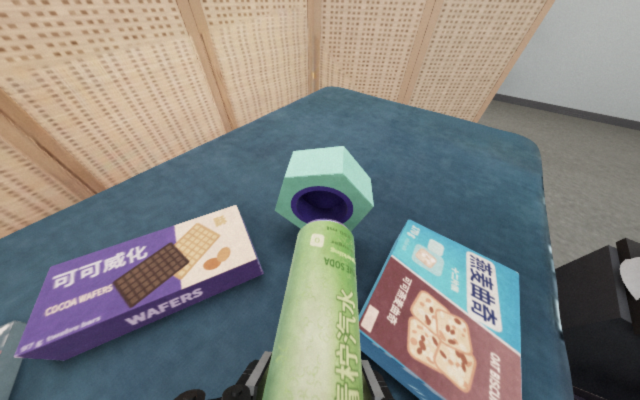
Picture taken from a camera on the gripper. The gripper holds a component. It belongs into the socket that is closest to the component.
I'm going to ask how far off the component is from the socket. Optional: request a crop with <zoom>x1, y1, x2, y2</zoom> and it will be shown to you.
<zoom>160, 90, 470, 400</zoom>
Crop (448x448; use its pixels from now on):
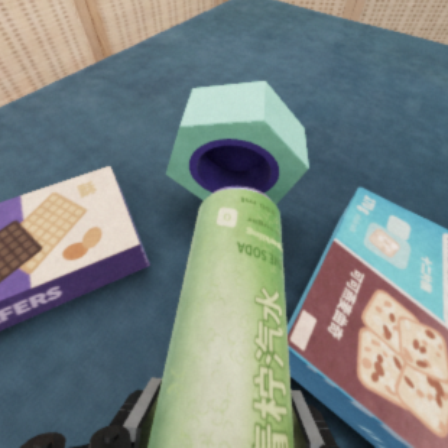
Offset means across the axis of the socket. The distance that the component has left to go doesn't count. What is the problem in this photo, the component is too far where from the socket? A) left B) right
B
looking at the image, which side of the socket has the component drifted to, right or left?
right
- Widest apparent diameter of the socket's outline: 75 px
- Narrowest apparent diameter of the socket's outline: 48 px
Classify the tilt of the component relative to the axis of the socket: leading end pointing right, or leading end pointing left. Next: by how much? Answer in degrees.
Left, 1°
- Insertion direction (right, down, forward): [0.10, -0.73, 0.67]
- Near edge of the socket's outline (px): (235, 145)
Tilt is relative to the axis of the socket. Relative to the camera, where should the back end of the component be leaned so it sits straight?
Away from the camera
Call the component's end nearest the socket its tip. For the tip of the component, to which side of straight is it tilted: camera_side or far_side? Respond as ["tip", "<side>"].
["tip", "far_side"]
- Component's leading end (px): (239, 209)
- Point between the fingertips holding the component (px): (223, 411)
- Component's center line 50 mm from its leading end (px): (234, 277)
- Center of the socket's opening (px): (233, 172)
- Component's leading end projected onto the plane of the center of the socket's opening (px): (243, 170)
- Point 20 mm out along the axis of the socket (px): (231, 192)
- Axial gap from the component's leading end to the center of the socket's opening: 36.1 mm
